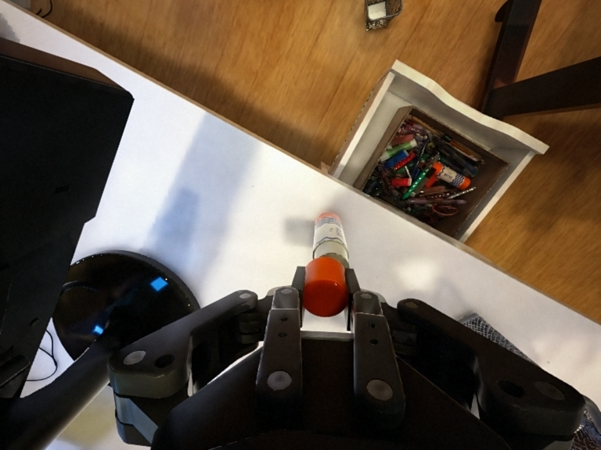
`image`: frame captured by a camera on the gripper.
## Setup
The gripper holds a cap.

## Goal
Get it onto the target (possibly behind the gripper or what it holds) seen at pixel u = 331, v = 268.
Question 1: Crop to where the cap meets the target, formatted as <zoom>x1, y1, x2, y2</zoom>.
<zoom>300, 210, 400, 310</zoom>
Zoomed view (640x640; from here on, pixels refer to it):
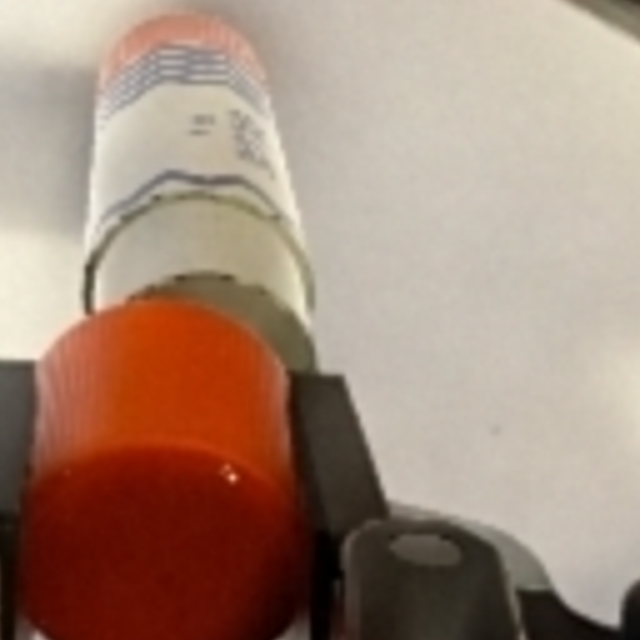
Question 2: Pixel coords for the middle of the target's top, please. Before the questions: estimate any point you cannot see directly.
(203, 375)
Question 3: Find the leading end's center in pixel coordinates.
(159, 414)
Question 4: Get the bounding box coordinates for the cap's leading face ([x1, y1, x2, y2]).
[26, 297, 294, 523]
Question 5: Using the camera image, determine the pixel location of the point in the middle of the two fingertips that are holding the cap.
(156, 450)
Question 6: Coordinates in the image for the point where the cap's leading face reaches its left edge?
(26, 416)
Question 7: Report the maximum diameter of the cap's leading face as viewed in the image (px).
268 px
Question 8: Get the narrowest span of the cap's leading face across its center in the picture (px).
224 px
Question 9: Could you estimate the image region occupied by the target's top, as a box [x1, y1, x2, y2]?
[89, 271, 319, 475]
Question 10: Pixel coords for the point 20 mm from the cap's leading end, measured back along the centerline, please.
(157, 542)
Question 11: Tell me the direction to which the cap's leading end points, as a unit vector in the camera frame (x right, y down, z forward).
[0.10, -0.39, 0.92]
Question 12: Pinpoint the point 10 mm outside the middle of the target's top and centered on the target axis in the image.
(207, 424)
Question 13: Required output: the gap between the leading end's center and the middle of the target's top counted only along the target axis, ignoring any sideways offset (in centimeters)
0.47 cm
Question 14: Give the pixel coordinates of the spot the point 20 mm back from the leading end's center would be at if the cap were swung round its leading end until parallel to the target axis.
(161, 525)
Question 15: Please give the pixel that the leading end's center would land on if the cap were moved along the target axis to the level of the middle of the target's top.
(158, 391)
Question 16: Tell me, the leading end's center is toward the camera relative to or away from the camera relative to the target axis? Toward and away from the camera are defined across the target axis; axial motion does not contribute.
Away
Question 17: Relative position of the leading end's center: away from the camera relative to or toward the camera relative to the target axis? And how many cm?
Away, 0.17 cm
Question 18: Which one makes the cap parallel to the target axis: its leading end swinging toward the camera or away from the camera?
Away
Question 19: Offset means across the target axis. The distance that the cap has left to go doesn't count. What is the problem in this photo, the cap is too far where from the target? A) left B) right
A
